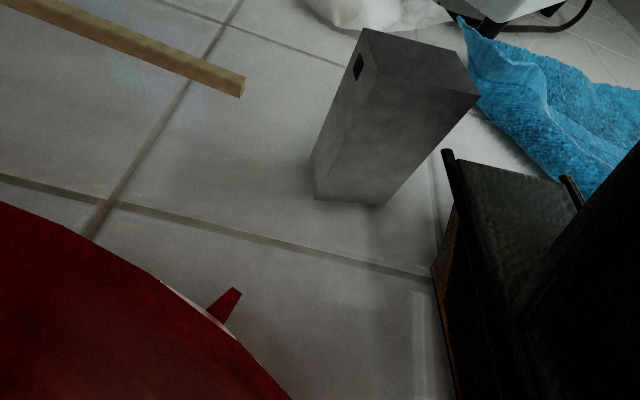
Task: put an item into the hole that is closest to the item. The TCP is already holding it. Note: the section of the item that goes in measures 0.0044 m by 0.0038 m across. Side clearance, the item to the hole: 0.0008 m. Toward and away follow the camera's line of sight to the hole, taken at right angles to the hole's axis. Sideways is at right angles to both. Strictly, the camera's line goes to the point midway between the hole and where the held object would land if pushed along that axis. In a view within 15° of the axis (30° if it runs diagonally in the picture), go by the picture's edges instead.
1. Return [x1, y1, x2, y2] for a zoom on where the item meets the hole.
[50, 0, 390, 340]
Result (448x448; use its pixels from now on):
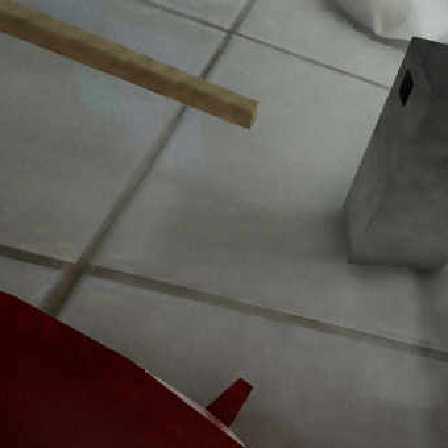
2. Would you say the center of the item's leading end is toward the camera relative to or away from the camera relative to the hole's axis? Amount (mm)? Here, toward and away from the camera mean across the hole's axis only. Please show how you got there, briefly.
Leading end at (254, 116), hole at (405, 88)
Gap along the axis ≈ 28.6 mm
Pushed straight in, it lands at (404, 141)
Its miss has a component of 10.2 px toward the camera
Scale that way ≈ 1.9 px/mm
Offset = 10.2 / 1.9 = 5.4 mm
Final answer: Toward, 5.4 mm
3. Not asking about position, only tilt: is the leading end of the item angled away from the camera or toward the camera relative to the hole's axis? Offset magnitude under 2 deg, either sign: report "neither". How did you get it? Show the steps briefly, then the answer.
If it were straight, the item would be seen about 88° from end-on
It's seen about 99° from end-on
Its rear end leans 99 - 88 = 11° away from the camera, so its leading end points toward the camera
Final answer: Toward
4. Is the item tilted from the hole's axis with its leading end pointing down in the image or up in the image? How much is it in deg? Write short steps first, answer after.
Leading end at (254, 116)
30 mm back along its center line: (70, 41)
If it were straight, that would be at (49, 80)
The difference has a component of 42.8 px up in the image
At about 7.12 px/mm, that's 42.8 / 7.12 = 6.0 mm
Its rear end leans asin(6.0 / 30) = 12° that way, so its leading end points down in the image
Final answer: Down, 12 deg
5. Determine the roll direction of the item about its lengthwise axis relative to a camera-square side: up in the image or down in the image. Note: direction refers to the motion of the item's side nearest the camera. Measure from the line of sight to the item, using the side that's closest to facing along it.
Down
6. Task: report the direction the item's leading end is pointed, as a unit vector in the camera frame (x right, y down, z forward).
[0.93, 0.32, 0.19]
